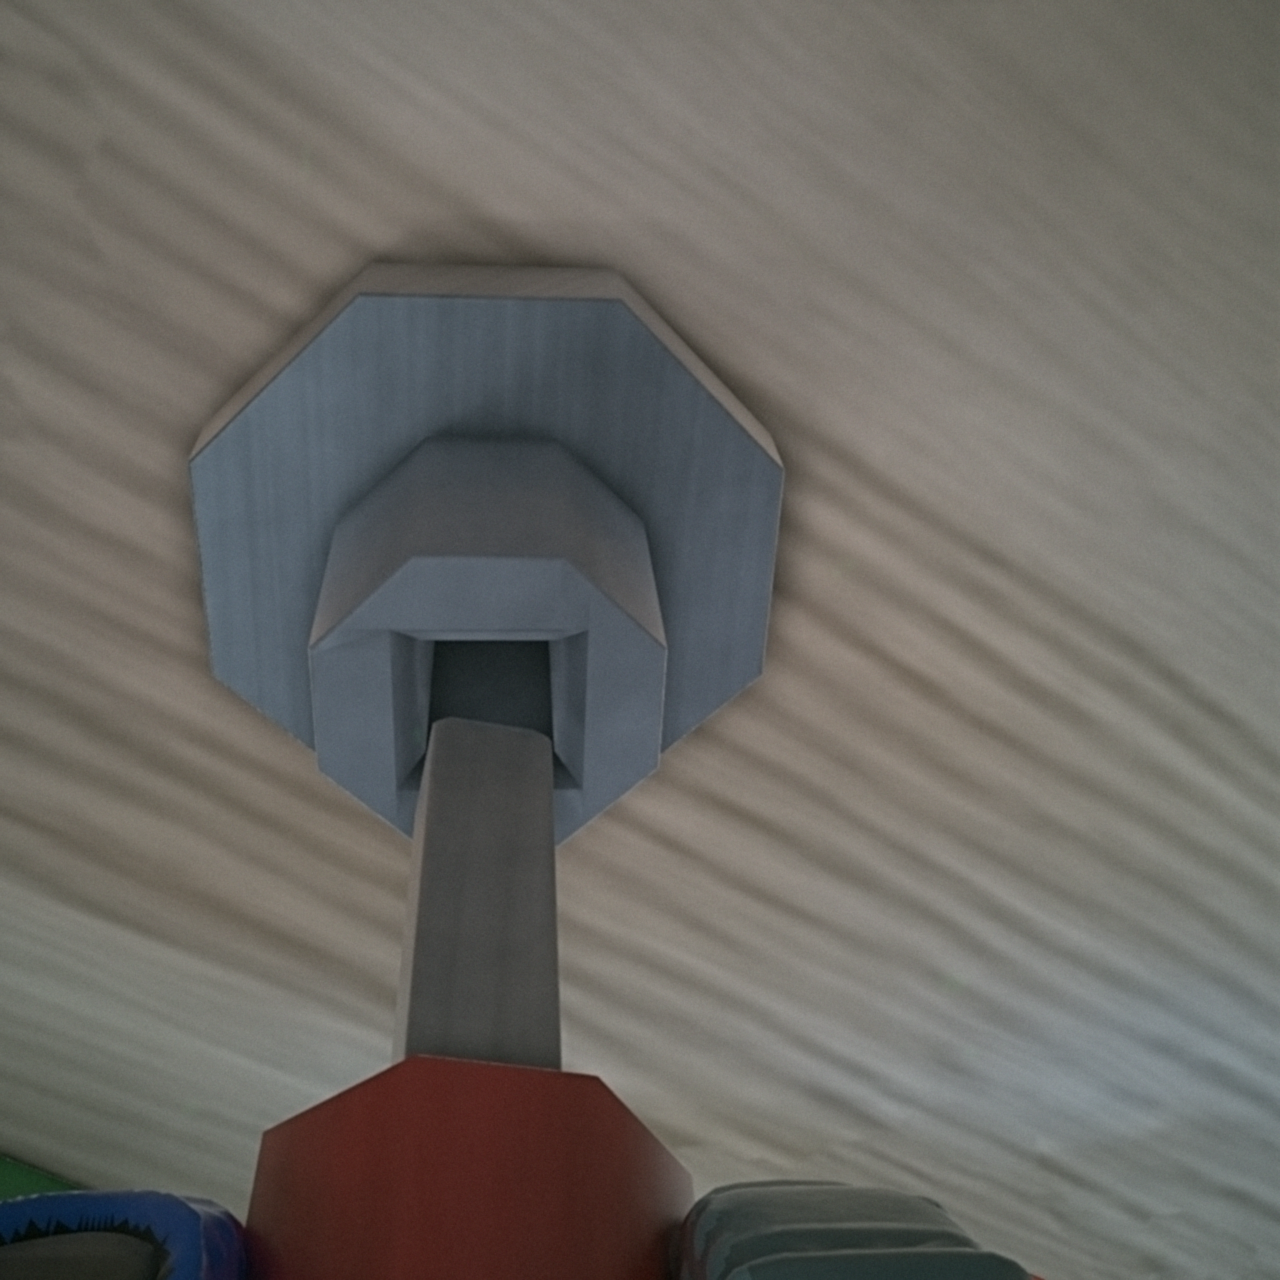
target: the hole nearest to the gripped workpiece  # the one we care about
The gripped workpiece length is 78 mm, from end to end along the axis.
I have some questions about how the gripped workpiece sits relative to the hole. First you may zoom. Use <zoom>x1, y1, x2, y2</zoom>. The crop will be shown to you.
<zoom>180, 540, 790, 1150</zoom>
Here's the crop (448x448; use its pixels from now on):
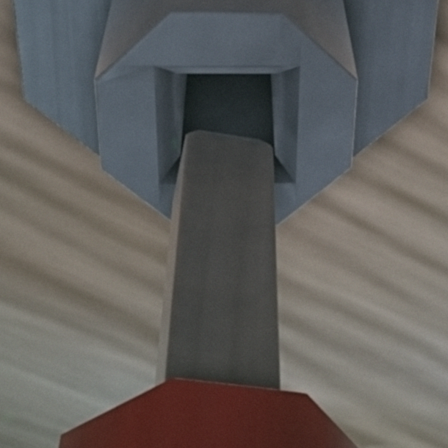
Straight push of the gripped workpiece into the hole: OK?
Not yet. Roll the gripped workpiece 11° counterclockwise, as seen from its tail end. Then slide it straight in.
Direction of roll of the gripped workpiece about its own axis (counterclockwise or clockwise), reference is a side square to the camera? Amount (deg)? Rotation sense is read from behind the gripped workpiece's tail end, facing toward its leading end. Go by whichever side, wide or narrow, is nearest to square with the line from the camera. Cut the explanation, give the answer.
9° clockwise
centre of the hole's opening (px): [227, 126]
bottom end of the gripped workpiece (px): [222, 160]
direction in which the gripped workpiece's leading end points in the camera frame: [-0.07, -0.52, 0.85]
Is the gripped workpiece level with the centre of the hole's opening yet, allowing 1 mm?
no
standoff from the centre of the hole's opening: 5 mm
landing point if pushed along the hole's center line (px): [223, 128]
